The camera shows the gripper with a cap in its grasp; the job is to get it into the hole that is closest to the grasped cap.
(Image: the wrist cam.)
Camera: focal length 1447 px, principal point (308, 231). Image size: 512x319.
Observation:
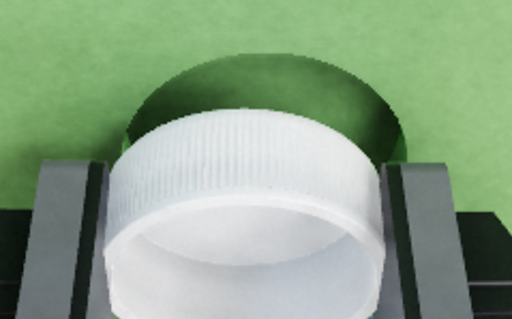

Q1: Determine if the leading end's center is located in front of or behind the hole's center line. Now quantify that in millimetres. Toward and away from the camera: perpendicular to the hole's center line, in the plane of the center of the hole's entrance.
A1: Behind, 0.3 mm

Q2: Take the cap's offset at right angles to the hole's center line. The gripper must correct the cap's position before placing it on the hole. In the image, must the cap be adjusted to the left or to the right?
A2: To the right

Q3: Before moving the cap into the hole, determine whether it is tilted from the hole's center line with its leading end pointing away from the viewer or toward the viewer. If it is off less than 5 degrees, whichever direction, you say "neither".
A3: Toward

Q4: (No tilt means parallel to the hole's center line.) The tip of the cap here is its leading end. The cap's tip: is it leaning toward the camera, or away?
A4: toward

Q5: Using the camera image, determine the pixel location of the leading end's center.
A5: (244, 185)

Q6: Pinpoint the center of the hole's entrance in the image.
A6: (264, 166)

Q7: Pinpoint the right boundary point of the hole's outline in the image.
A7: (407, 165)

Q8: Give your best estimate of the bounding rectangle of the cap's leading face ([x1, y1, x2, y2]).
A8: [109, 100, 378, 258]

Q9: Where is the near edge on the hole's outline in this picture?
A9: (264, 52)

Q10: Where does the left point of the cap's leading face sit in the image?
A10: (109, 186)

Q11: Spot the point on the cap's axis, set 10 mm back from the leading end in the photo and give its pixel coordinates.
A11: (244, 258)

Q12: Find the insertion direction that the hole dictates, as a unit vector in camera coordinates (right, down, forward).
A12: [-0.03, -0.70, 0.71]

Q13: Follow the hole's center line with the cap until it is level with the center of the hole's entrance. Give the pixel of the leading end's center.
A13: (244, 168)

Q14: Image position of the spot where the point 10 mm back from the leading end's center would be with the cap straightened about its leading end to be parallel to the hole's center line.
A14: (244, 247)
